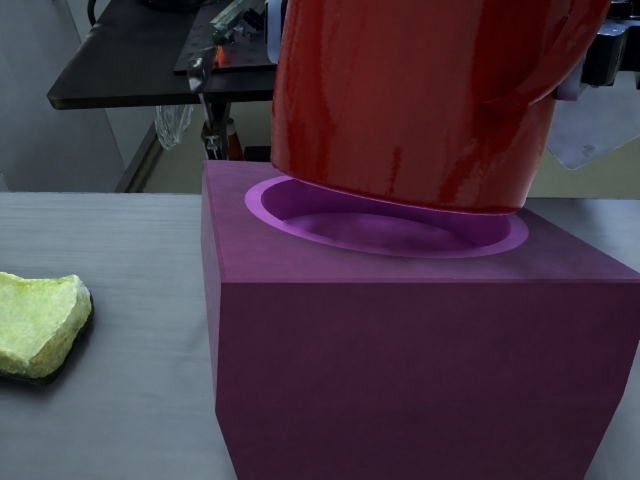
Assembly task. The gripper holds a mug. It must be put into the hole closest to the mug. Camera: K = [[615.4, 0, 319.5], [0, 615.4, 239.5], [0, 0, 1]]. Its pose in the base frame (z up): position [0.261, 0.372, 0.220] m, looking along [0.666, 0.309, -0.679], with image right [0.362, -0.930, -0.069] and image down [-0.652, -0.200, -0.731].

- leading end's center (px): (391, 188)
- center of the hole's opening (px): (383, 206)
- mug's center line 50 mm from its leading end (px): (423, 21)
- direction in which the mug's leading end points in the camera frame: [-0.17, 0.96, 0.22]
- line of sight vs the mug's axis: 83°
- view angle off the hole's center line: 75°
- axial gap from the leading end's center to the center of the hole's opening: 9.1 mm
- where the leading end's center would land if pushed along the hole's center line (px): (387, 216)
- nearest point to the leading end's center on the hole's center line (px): (386, 179)

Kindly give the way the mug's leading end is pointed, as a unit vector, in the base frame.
[-0.54, 0.03, -0.84]

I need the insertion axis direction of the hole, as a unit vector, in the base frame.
[-0.43, 0.00, -0.90]

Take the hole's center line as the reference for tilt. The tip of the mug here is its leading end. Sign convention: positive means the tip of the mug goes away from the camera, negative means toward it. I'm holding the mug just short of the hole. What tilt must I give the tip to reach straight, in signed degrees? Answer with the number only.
7

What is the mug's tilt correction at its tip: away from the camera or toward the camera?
The tip needs 7° away from the camera.

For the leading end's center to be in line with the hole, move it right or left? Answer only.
left

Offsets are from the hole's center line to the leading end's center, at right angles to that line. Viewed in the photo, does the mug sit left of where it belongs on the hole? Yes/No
No

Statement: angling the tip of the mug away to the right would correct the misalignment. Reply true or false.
true

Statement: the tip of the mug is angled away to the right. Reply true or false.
false

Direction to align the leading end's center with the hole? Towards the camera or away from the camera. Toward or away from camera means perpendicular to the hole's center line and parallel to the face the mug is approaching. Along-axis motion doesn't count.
away

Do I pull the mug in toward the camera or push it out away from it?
Push it out away from the camera, 10.9 mm.

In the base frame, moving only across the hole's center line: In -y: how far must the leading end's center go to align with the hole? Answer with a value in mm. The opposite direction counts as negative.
-4.2

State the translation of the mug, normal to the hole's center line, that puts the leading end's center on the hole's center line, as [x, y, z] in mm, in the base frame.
[9.3, 4.2, -4.4]
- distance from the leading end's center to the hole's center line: 11.1 mm
